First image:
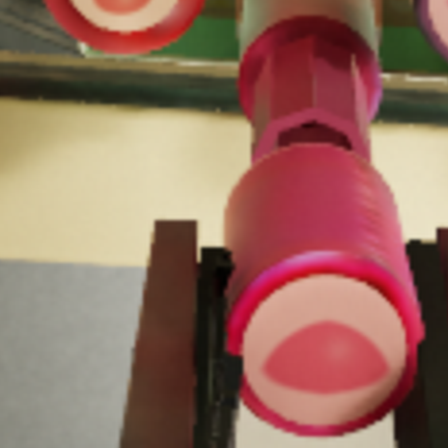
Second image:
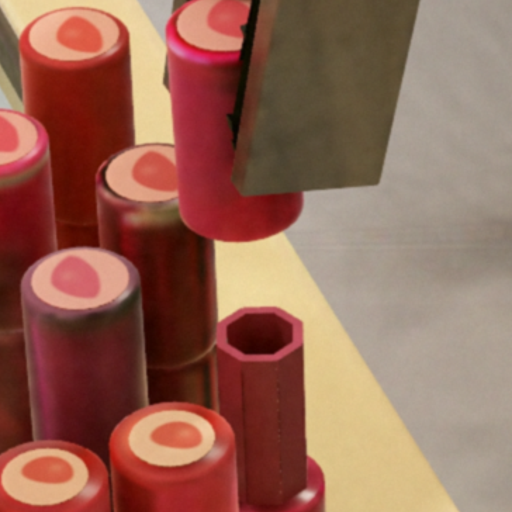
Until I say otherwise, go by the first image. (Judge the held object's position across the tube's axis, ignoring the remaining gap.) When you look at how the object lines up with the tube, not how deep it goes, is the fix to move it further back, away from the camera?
Yes
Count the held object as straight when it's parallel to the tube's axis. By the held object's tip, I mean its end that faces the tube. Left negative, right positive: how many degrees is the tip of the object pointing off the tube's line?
-2°
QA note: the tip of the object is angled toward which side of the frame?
Left
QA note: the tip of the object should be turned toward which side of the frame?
Right
